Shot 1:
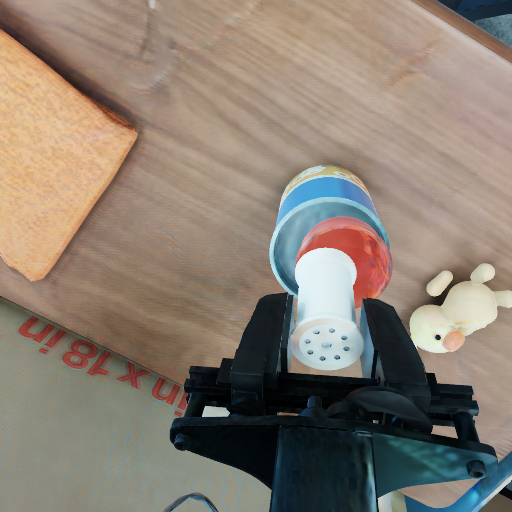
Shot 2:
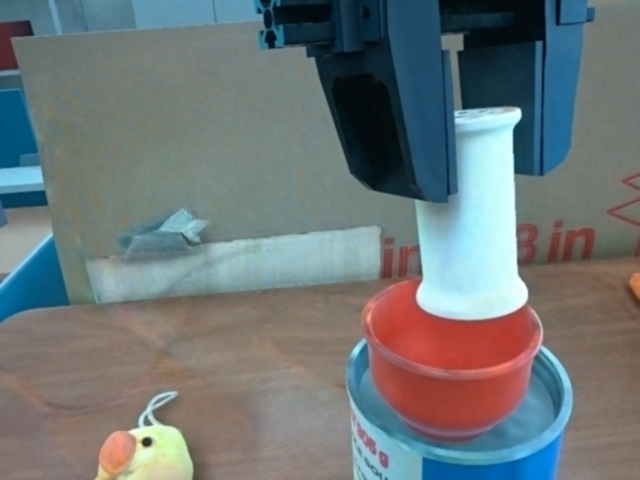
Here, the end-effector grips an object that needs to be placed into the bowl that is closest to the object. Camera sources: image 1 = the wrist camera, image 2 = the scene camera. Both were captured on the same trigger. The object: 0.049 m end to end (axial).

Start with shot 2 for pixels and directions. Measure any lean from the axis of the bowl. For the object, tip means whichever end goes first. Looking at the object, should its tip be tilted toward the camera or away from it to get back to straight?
away
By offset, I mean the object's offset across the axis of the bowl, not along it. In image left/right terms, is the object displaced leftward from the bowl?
No
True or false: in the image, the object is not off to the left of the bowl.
True
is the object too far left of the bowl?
no
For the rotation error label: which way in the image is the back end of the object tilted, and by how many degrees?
Left, 6.7°
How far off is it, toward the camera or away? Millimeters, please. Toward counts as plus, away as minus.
-6.8 mm
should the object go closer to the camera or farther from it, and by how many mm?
closer to the camera, 6.8 mm
